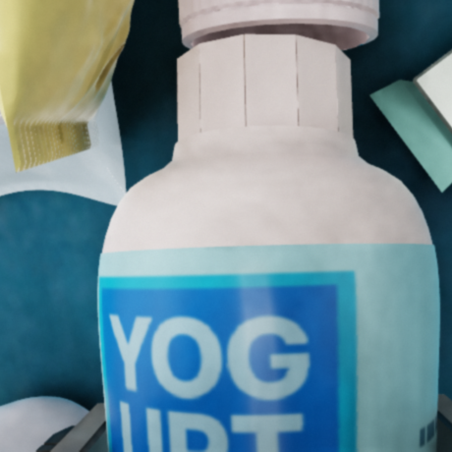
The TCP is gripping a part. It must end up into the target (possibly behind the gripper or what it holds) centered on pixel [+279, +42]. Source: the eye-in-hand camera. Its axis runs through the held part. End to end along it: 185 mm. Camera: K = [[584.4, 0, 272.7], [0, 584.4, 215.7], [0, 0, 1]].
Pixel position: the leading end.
x=263, y=66
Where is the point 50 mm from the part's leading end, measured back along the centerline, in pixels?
x=269, y=308
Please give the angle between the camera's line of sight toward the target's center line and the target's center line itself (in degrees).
80°
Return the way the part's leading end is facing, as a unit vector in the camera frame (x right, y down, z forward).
[-0.03, -1.00, 0.09]
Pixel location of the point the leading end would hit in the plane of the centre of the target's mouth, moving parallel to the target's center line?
x=262, y=40
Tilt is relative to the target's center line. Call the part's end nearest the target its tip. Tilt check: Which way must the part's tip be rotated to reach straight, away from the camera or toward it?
The tip must be rotated 11° toward the camera.
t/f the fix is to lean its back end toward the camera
false
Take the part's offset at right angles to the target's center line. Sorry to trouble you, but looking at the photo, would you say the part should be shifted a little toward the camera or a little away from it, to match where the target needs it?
away
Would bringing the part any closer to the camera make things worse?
Yes
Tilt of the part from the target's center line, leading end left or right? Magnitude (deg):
Right, 1°
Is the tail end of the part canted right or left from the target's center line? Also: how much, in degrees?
Left, 1°
